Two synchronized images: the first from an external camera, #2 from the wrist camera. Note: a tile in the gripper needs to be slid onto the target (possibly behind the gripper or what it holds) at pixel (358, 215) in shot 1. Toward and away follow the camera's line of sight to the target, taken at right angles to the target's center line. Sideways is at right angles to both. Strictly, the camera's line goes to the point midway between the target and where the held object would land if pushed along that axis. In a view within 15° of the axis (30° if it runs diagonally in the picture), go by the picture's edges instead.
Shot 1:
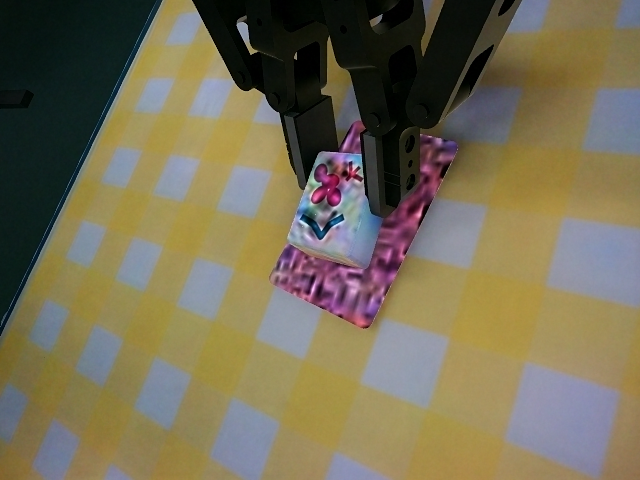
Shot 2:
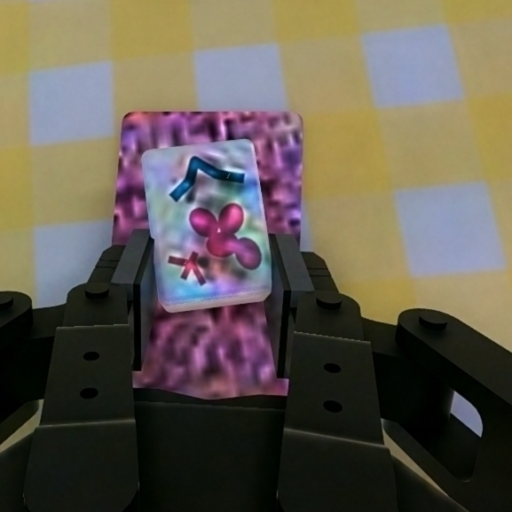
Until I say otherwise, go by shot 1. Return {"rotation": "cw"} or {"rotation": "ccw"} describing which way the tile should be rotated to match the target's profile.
{"rotation": "cw"}
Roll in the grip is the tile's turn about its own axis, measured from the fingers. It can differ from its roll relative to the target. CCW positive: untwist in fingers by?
-8.9°
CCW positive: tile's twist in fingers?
+8.9°
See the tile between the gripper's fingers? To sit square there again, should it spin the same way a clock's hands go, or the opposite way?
It should spin the same way as a clock's hands, by 8.9°.
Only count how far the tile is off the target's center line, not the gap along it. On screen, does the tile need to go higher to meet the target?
Yes
